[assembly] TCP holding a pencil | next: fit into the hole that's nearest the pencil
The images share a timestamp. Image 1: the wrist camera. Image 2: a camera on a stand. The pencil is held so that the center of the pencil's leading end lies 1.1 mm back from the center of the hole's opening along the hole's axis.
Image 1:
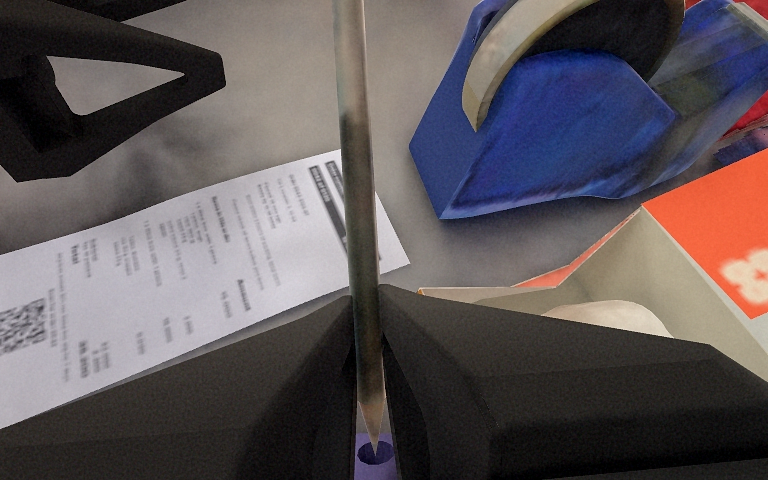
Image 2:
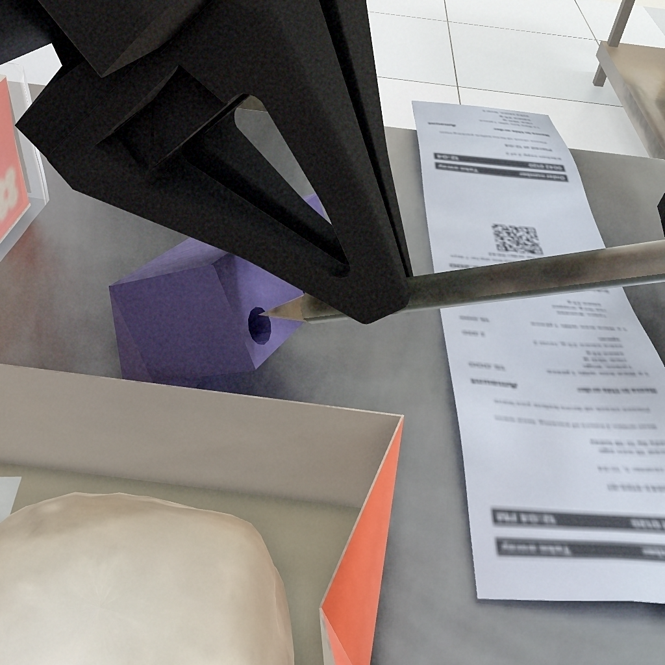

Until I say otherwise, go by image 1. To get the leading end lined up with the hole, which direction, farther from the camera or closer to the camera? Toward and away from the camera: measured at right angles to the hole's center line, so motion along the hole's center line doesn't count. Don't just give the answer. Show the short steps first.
Image 1: leading end at (375, 456), hole at (375, 452)
Image 2: leading end at (258, 314), hole at (259, 325)
Let g be the gap along the axis, d the offset away from image 1's camera, and s the offset to the right in image 1
s ≈ -0.2 mm
In image 1 it looks -0.9 mm out along the axis: 0.83 g + 0.55 d = -0.9
In image 2 it looks -3.0 mm across the axis (down is positive): 0.86 d + 0.51 s = -3.0
Solving: g = 1.1 mm, d = -3.4 mm
Answer: farther
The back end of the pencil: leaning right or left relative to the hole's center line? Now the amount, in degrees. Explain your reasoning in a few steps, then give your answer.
Leading end at (375, 456)
50 mm back along its center line: (364, 273)
If it were straight, that would be at (363, 273)
The difference has a component of 1.2 px right
At about 3.76 px/mm, that's 1.2 / 3.76 = 0.3 mm
Its back end leans asin(0.3 / 50) = 0° that way
Answer: 0 degrees
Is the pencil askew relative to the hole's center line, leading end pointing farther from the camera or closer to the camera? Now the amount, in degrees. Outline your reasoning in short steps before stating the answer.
Leading end at (375, 456)
50 mm back along its center line: (364, 273)
If it were straight, that would be at (363, 273)
The difference has a component of 0.5 px farther from the camera
At about 0.52 px/mm, that's 0.5 / 0.52 = 1.0 mm
Its back end leans asin(1.0 / 50) = 1° that way, so its leading end points closer to the camera
Answer: 1 degree closer
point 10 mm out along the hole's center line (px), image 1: (373, 417)
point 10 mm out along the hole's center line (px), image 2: (290, 321)
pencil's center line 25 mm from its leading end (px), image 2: (338, 304)
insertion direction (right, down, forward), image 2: [-0.86, 0.12, 0.50]
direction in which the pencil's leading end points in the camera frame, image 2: [-0.86, 0.10, 0.50]
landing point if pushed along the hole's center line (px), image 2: (254, 315)
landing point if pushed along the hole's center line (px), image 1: (375, 460)
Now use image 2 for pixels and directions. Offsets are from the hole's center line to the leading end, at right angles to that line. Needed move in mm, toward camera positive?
-1.5 mm
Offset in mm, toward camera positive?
1.5 mm
